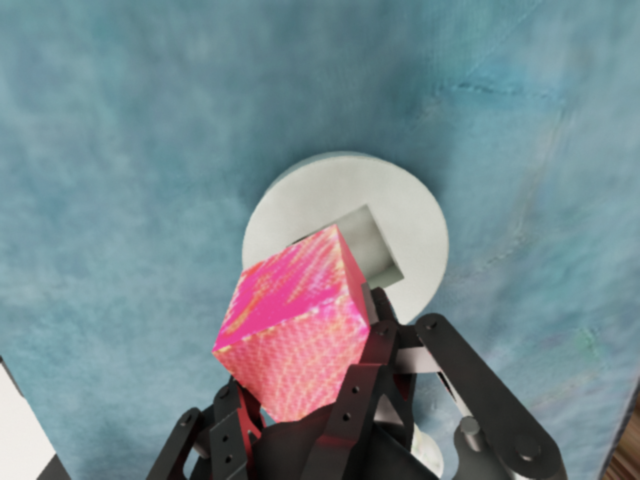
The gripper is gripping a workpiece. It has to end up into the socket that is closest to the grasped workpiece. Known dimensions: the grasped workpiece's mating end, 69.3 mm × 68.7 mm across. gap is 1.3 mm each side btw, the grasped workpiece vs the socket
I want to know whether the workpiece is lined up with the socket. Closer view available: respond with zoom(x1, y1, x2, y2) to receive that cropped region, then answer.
zoom(160, 160, 450, 450)
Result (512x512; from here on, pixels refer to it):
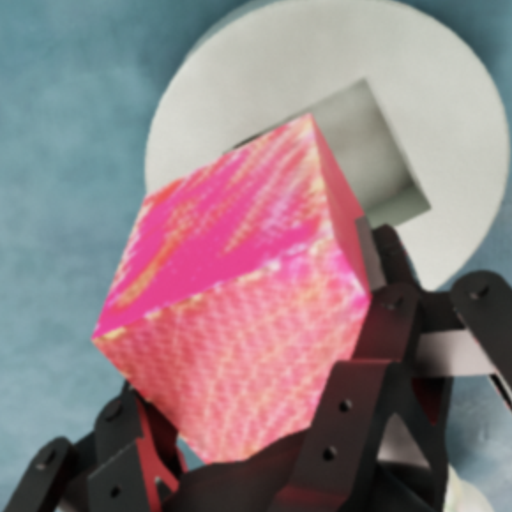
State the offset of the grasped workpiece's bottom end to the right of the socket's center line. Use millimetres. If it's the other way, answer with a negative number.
-27
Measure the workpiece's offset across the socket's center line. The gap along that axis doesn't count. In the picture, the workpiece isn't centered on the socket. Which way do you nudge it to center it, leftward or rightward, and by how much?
Rightward, 27 mm
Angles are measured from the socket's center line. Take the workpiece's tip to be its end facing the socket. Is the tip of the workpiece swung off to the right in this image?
Yes.
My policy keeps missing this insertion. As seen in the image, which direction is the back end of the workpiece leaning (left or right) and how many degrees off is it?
Left, 2 degrees
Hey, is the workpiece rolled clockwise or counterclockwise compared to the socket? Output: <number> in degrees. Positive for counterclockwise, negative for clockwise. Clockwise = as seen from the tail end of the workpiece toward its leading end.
0
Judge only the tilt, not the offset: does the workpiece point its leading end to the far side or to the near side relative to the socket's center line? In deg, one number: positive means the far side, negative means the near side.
-4
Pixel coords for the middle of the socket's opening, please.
(330, 181)
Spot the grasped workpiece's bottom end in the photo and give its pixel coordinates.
(270, 225)
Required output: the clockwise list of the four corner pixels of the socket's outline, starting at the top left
(219, 152), (368, 74), (433, 208), (296, 274)
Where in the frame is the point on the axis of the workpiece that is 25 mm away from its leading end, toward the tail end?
(271, 268)
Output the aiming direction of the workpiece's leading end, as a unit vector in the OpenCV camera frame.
[-0.03, -0.43, 0.90]
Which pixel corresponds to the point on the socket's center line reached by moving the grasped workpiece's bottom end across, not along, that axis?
(342, 219)
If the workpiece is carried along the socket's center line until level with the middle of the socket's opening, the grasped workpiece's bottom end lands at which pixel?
(267, 185)
